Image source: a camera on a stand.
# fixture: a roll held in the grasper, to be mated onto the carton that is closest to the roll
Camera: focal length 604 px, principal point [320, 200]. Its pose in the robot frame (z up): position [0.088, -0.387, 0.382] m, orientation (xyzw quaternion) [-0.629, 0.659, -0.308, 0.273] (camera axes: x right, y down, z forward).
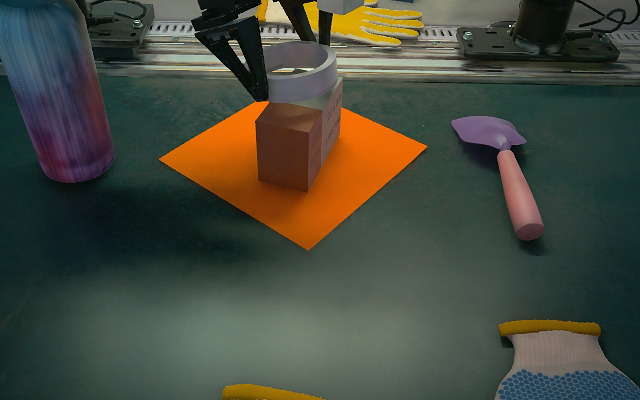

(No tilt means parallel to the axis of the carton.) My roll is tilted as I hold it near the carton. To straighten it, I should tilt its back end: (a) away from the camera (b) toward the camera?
b

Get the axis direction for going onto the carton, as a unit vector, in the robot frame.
[0.00, 0.00, -1.00]

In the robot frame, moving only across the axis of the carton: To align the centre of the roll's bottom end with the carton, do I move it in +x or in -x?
-x

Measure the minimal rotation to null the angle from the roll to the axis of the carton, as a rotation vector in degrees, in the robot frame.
[7, -5, 0]

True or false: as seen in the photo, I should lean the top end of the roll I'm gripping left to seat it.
False

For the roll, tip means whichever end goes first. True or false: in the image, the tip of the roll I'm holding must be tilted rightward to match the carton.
False

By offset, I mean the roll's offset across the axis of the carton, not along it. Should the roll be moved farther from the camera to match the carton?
No

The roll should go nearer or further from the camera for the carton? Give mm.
Nearer, 14.0 mm.

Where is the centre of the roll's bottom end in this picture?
[293, 82]

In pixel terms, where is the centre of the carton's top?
[301, 97]

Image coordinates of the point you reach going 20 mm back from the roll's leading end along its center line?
[290, 62]

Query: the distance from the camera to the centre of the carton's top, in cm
58.7 cm

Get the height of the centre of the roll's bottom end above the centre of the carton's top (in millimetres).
8.9 mm

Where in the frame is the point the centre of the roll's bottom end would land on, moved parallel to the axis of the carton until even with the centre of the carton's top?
[293, 90]
